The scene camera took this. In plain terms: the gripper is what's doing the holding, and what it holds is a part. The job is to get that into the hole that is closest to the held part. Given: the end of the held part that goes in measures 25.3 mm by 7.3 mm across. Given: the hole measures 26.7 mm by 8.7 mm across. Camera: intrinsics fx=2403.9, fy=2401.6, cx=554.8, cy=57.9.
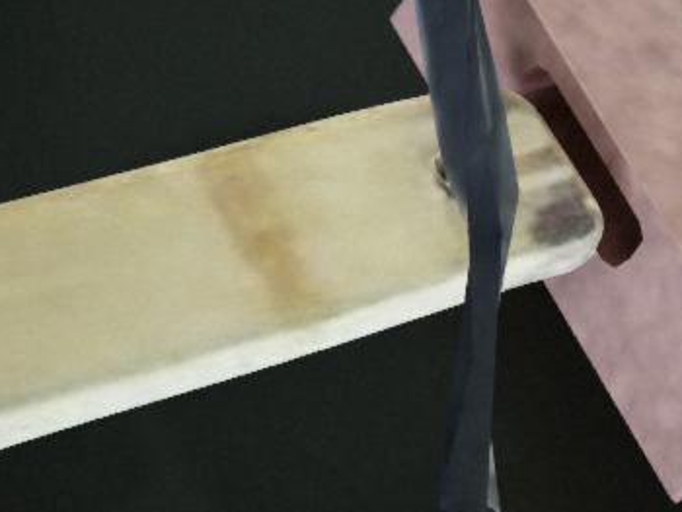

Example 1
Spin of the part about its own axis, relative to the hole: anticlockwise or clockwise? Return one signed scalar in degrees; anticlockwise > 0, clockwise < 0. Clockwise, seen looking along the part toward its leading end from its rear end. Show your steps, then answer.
Across its leading end, its midline runs from (519, 102) to (604, 237)
Matched to the hole, that would run from (520, 100) to (602, 239)
So it's rolled about 3° anticlockwise
So: 3
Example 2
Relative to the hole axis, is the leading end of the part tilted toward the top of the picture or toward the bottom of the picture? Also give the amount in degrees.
0 degrees
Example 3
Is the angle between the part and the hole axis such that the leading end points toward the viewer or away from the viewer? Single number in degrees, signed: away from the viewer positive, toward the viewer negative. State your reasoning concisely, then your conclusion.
If it were straight, the part would be seen about 46° from end-on
It's seen about 48° from end-on
Its rear end leans 48 - 46 = 2° away from the viewer, so its leading end points toward the viewer
So: -2
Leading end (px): (561, 169)
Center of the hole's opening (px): (575, 166)
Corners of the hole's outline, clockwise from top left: (540, 56), (650, 239), (611, 276), (503, 96)
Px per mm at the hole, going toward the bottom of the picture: 8.2
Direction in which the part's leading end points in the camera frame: [0.72, -0.17, 0.68]
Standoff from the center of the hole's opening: 2.9 mm
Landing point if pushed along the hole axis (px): (577, 164)
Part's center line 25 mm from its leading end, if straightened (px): (408, 210)
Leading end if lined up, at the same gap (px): (559, 170)
